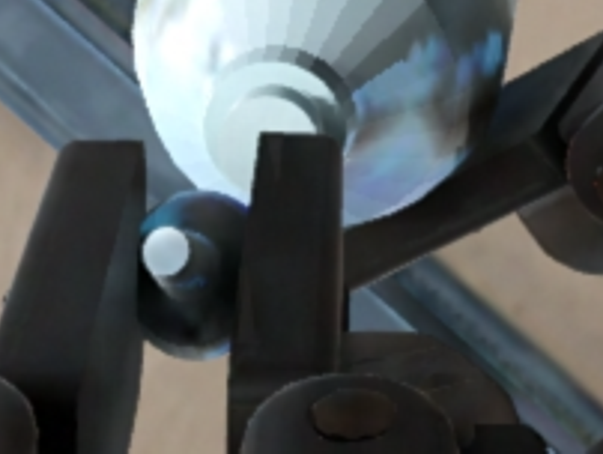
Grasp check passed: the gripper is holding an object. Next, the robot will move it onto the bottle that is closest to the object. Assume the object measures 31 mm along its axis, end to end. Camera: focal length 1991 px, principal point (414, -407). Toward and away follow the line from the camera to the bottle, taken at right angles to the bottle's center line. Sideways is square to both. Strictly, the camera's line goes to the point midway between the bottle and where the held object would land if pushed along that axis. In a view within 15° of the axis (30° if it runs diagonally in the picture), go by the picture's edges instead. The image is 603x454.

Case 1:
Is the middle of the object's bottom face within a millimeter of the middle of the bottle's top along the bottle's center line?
No
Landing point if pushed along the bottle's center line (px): (226, 210)
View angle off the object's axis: 6°

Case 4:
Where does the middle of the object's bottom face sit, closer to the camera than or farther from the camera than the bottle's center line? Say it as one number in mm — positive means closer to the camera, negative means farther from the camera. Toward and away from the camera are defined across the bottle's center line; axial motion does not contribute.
-6.7

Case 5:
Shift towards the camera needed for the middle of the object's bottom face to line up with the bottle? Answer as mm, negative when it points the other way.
6.7
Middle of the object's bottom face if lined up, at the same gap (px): (243, 204)
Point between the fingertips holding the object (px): (200, 256)
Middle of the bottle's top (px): (268, 146)
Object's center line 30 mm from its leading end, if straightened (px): (123, 444)
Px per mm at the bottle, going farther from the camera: 11.2
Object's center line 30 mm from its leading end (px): (162, 244)
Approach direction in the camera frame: [0.06, -0.03, 1.00]

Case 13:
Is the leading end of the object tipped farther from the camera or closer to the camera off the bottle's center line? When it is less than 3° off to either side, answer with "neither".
Farther
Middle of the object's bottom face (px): (198, 273)

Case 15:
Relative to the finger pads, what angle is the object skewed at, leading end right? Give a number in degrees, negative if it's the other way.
1

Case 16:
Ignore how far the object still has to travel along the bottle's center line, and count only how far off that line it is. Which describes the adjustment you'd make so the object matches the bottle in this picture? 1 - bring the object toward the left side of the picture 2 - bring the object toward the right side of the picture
2

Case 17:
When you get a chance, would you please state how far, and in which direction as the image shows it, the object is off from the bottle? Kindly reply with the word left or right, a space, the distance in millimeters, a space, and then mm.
left 1.1 mm
